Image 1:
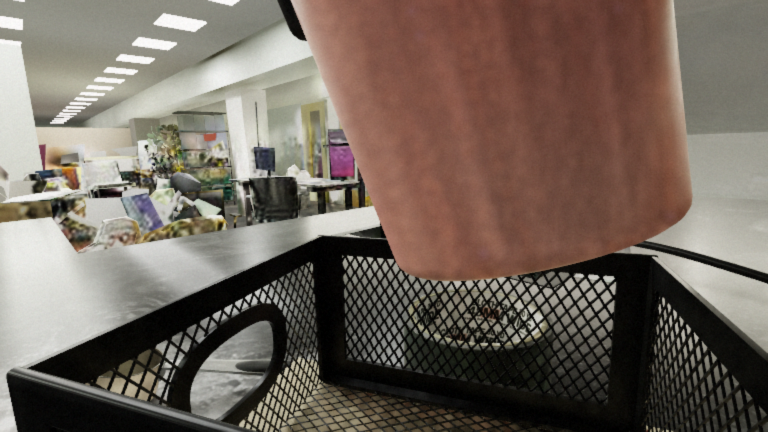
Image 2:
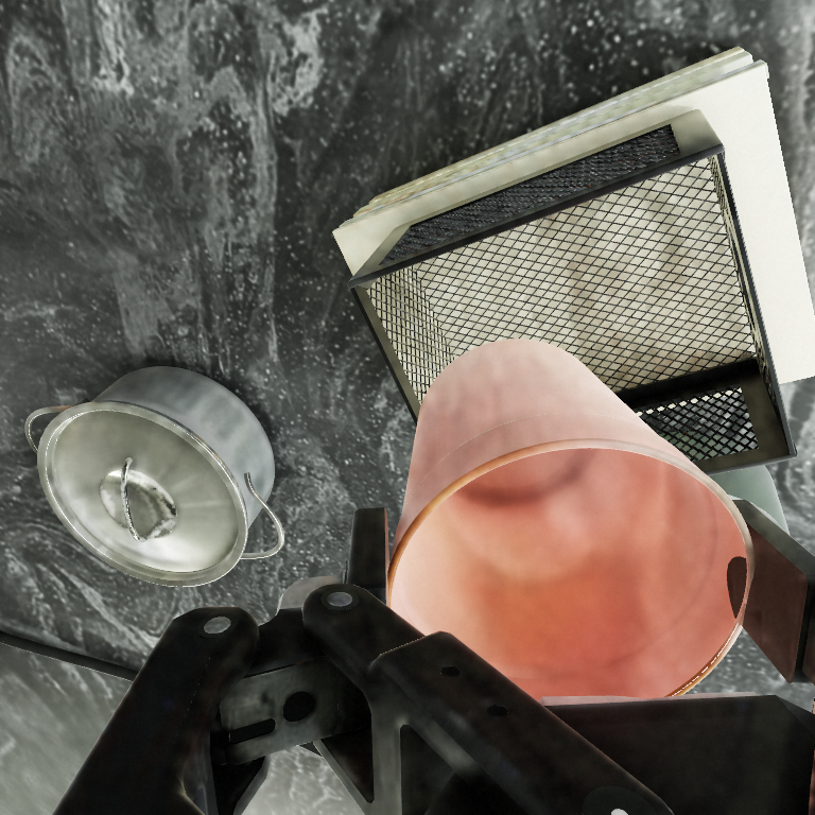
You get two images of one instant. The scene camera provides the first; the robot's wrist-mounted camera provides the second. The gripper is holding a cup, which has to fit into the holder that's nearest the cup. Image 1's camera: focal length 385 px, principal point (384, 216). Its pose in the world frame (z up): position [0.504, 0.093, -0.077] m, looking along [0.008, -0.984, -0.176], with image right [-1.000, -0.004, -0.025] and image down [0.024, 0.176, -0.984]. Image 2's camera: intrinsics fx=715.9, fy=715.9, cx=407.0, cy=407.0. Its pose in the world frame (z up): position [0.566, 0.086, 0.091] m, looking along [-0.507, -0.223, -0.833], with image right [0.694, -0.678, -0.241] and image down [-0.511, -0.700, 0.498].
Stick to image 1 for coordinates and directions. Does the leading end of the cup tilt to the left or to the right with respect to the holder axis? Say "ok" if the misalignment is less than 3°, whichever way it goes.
right

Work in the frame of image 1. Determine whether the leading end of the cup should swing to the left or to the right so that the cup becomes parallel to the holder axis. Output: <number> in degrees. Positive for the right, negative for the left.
-16

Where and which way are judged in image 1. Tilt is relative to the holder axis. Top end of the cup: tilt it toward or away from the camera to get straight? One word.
toward

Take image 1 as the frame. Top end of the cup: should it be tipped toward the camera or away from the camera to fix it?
toward
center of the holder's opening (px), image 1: (430, 296)
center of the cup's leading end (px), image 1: (527, 238)
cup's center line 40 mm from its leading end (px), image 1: (478, 54)
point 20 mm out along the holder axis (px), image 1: (430, 207)
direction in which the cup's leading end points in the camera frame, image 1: [0.28, 0.96, 0.06]
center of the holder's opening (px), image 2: (568, 369)
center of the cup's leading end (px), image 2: (510, 423)
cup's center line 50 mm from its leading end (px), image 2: (540, 515)
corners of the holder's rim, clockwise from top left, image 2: (352, 286), (717, 153), (791, 455), (465, 519)
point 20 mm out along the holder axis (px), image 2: (564, 401)
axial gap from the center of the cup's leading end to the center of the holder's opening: 13 mm
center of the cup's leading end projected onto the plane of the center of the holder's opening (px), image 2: (514, 402)
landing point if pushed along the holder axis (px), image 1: (525, 295)
